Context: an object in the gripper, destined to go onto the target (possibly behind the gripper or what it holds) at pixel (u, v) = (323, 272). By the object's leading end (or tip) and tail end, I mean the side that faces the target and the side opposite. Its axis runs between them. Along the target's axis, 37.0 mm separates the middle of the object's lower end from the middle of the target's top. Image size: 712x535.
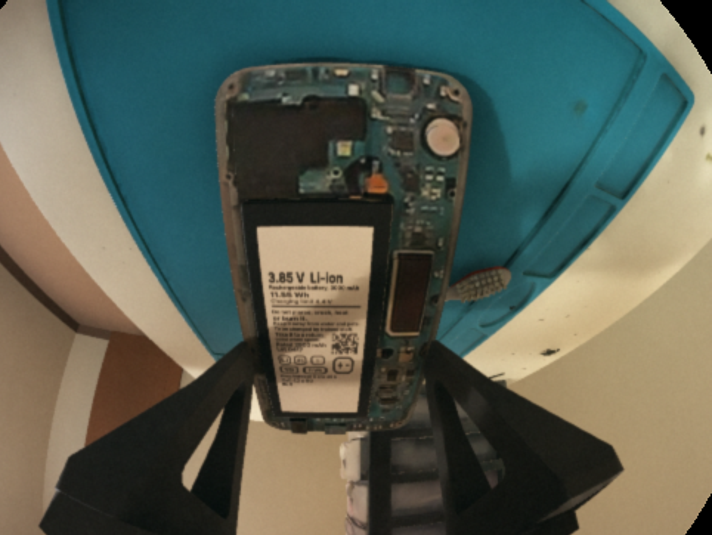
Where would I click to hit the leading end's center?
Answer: [341, 304]

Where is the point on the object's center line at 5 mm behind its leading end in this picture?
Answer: [341, 312]

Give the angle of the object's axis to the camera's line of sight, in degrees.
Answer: 33°

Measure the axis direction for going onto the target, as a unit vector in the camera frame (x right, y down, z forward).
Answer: [0.03, -0.83, 0.55]

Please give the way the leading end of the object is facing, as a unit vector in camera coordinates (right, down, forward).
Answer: [-0.01, -0.48, 0.87]

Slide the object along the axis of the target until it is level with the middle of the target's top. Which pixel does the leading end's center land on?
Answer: [342, 223]

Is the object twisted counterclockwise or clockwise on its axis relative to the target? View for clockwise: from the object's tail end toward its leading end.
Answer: Counterclockwise

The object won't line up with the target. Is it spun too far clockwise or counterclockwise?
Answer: It's spun 6° too far counterclockwise.

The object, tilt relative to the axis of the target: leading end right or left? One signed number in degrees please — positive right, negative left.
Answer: -1

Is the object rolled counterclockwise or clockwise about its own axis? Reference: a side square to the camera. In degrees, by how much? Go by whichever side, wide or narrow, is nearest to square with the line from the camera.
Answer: Clockwise, 4°

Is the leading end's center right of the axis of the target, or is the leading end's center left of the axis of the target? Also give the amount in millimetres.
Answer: Right, 7.5 mm

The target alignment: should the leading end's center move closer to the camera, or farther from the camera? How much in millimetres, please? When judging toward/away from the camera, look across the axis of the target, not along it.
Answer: Farther, 34.6 mm

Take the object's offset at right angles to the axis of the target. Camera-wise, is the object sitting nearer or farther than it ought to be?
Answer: nearer

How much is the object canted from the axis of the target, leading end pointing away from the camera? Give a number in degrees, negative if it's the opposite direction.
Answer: 28

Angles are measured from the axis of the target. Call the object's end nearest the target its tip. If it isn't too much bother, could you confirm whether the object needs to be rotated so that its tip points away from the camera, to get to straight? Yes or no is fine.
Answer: No
